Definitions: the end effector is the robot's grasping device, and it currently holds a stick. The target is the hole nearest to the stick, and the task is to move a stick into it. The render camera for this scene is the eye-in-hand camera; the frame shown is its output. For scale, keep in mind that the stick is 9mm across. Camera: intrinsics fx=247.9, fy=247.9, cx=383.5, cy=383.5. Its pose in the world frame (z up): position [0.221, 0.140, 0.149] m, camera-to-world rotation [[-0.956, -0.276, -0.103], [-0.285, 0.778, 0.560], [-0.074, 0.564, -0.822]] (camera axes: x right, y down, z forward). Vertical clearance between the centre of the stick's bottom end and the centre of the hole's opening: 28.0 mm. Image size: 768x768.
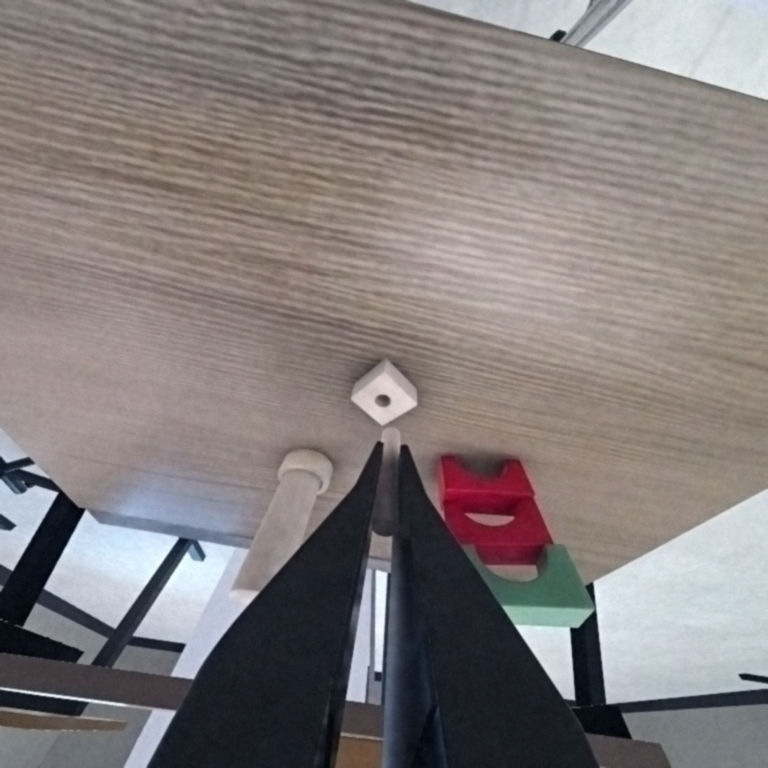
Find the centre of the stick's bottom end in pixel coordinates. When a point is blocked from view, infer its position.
(391, 434)
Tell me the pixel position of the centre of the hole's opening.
(382, 401)
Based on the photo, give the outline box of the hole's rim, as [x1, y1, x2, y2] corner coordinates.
[374, 395, 390, 407]
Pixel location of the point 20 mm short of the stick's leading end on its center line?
(389, 463)
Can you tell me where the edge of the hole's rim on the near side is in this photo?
(383, 395)
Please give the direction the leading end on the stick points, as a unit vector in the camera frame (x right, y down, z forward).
[0.07, -0.45, 0.89]
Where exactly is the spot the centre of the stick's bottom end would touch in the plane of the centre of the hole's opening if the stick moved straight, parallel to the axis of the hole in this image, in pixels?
(393, 399)
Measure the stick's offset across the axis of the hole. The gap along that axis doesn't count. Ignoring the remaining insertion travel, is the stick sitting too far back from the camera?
No.
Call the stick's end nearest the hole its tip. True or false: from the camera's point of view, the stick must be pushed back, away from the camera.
True
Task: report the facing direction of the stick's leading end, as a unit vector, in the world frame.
[-0.03, 0.13, -0.99]
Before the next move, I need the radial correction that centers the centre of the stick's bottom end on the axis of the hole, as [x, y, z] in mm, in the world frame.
[5.7, 3.7, 0.0]
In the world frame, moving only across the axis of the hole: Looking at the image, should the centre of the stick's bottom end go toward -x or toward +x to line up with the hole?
+x
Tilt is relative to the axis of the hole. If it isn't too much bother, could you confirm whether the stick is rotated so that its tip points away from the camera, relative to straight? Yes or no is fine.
Yes
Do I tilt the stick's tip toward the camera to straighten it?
Yes.
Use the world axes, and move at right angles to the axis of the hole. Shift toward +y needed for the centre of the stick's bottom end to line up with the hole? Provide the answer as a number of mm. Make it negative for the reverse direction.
3.7
